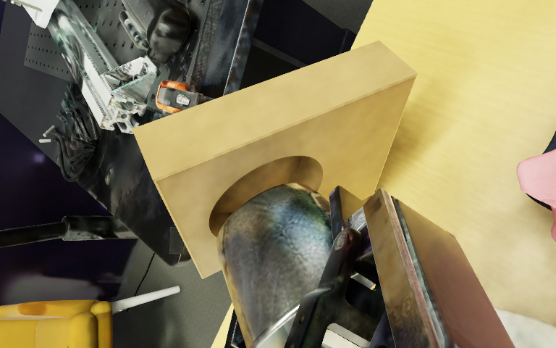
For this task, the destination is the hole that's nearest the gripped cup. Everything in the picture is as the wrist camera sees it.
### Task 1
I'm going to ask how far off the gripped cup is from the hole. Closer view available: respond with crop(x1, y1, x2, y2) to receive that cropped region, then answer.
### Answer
crop(100, 78, 370, 348)
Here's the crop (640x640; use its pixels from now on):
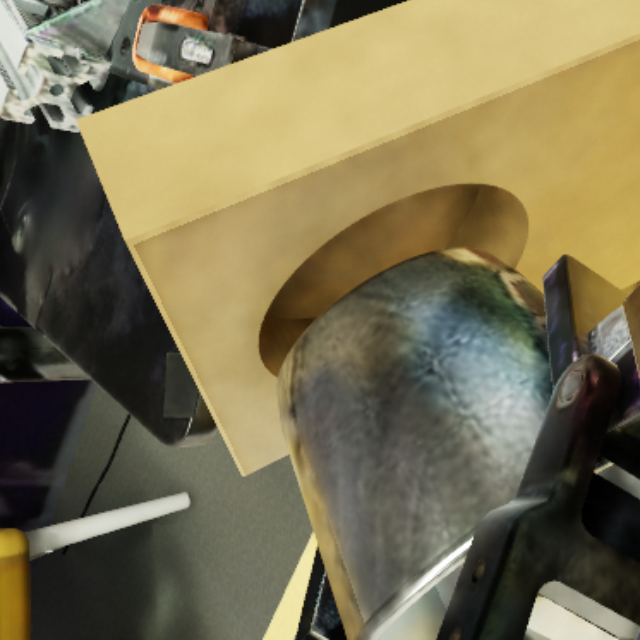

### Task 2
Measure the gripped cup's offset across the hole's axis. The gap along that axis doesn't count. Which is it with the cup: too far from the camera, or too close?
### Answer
Too far from the camera, 1 mm.

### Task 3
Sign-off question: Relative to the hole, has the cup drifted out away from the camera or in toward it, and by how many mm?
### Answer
Out away from the camera, 1 mm

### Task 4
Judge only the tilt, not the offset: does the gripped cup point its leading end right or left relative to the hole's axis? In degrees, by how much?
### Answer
2.1° left

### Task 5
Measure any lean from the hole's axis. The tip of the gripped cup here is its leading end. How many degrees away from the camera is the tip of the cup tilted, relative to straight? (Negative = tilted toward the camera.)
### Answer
-2.8°

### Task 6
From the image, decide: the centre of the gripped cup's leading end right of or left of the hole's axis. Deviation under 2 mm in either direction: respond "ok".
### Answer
Left

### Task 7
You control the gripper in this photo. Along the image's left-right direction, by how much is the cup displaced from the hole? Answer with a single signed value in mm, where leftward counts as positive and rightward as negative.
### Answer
+6 mm
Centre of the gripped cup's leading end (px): [389, 330]
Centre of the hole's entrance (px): [400, 293]
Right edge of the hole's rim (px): [528, 216]
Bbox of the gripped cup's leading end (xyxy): [274, 242, 495, 407]
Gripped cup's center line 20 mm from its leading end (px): [436, 402]
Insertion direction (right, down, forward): [-0.47, -0.71, 0.52]
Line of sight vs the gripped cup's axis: 65.9°
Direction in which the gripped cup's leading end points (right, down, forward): [-0.51, -0.72, 0.48]
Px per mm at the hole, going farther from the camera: 2.1
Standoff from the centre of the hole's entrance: 6 mm
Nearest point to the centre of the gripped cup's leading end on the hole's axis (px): [412, 312]
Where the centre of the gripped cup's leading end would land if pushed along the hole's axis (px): [378, 310]
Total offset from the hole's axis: 6 mm
